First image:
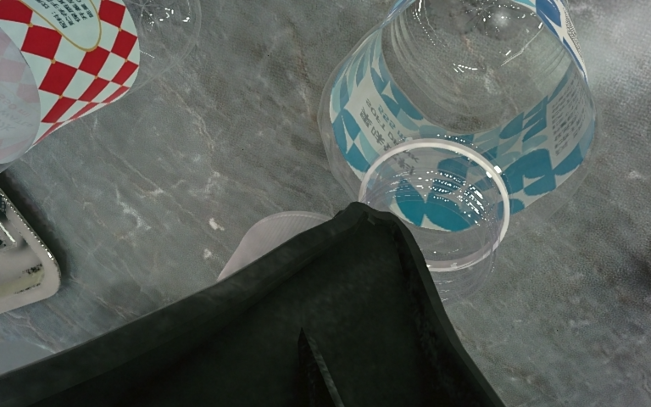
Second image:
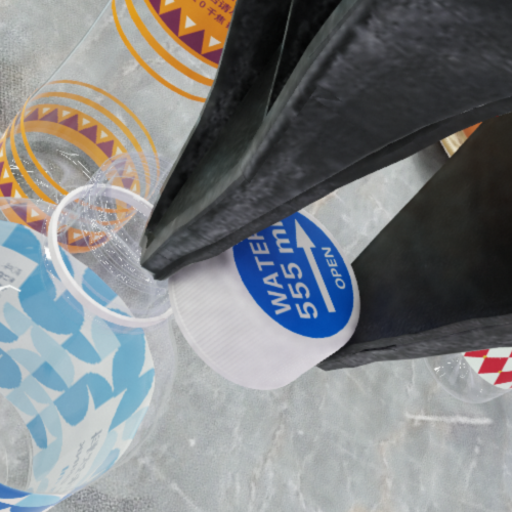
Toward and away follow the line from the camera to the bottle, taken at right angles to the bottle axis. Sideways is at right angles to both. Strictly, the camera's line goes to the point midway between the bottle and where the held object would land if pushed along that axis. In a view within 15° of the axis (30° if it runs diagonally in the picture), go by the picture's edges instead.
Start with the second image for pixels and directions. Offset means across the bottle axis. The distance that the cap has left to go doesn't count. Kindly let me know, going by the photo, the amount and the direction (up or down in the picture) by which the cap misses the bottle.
Down, 21.6 mm
